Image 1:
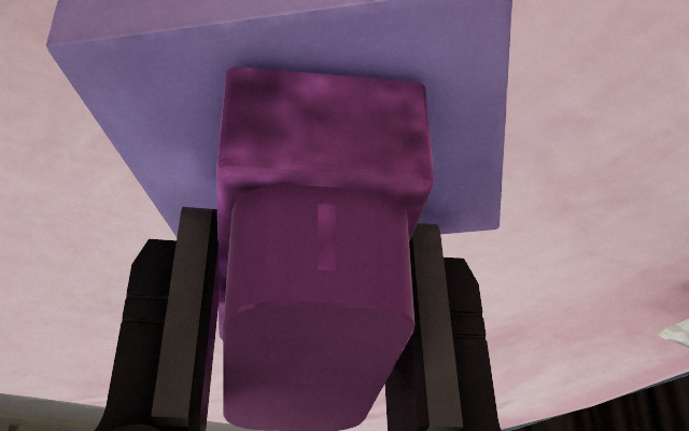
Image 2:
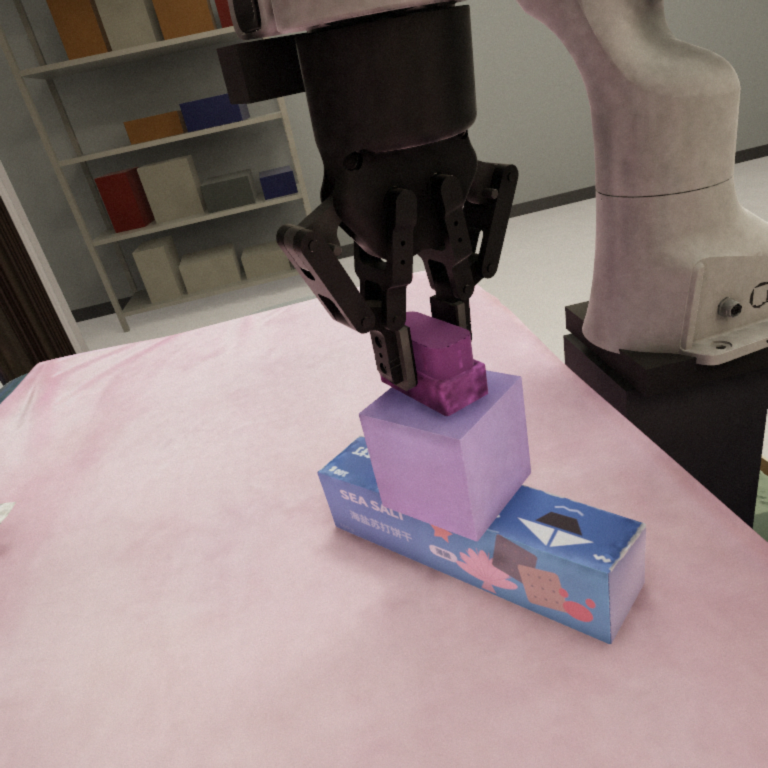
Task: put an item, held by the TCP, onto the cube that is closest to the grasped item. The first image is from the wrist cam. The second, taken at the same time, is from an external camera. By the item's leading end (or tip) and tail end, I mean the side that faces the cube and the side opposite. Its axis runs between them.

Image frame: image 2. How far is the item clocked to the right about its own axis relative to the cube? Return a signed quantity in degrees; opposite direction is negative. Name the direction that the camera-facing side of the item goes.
-17

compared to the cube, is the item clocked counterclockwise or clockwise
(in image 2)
clockwise

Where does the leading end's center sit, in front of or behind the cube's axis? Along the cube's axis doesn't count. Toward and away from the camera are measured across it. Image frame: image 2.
behind

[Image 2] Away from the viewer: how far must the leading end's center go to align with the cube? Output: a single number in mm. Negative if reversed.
-5.2

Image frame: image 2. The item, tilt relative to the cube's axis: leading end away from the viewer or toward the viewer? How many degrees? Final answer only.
1° away

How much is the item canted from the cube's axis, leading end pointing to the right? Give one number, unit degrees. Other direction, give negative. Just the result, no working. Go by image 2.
-1

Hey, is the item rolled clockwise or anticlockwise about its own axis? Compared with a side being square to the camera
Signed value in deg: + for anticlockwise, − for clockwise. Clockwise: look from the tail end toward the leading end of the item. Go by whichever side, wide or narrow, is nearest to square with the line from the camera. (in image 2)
35

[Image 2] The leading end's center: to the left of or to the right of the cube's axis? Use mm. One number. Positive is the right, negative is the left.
-4.0

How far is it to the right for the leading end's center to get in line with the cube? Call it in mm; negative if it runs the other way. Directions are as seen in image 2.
4.0
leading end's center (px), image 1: (308, 188)
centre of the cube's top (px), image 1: (310, 156)
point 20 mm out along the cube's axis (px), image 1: (308, 254)
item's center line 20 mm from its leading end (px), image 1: (307, 284)
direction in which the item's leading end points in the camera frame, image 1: [-0.01, -0.85, 0.53]
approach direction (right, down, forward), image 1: [-0.01, -0.86, 0.51]
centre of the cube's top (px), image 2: (440, 394)
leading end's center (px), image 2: (432, 386)
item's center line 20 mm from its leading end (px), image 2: (427, 356)
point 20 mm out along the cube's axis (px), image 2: (435, 363)
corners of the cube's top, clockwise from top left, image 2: (356, 413), (425, 359), (524, 375), (460, 439)
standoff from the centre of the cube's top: 2.8 mm
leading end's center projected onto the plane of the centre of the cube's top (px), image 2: (433, 391)
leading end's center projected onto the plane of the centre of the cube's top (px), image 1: (308, 176)

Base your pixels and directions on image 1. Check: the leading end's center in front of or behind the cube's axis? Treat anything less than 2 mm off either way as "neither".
behind

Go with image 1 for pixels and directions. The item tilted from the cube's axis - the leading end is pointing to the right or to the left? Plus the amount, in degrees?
0°
